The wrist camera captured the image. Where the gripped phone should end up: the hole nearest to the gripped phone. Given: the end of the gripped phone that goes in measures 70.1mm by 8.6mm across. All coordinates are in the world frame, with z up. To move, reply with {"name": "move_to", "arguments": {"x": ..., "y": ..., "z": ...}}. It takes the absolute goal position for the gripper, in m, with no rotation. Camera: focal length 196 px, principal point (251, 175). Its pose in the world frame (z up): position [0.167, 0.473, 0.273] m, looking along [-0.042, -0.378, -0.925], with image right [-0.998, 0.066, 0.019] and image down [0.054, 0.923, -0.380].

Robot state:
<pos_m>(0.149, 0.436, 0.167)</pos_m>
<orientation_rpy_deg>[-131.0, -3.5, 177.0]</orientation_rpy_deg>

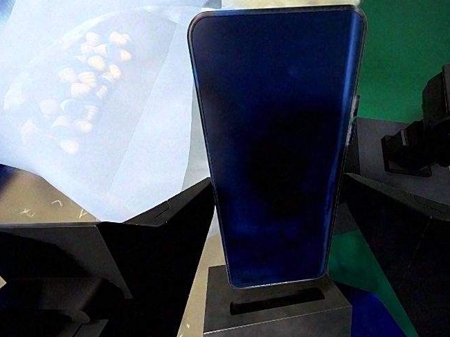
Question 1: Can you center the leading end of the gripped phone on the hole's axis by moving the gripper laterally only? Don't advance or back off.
{"name": "move_to", "arguments": {"x": 0.149, "y": 0.434, "z": 0.163}}

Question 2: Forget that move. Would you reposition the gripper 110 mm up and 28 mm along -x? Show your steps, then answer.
Now at (0.149, 0.436, 0.167)
Move by (-0.028, 0.000, 0.110)
x: 0.149 - 0.028 = 0.121
y: 0.436 + 0.000 = 0.436
z: 0.167 + 0.110 = 0.277
=> {"name": "move_to", "arguments": {"x": 0.121, "y": 0.436, "z": 0.277}}
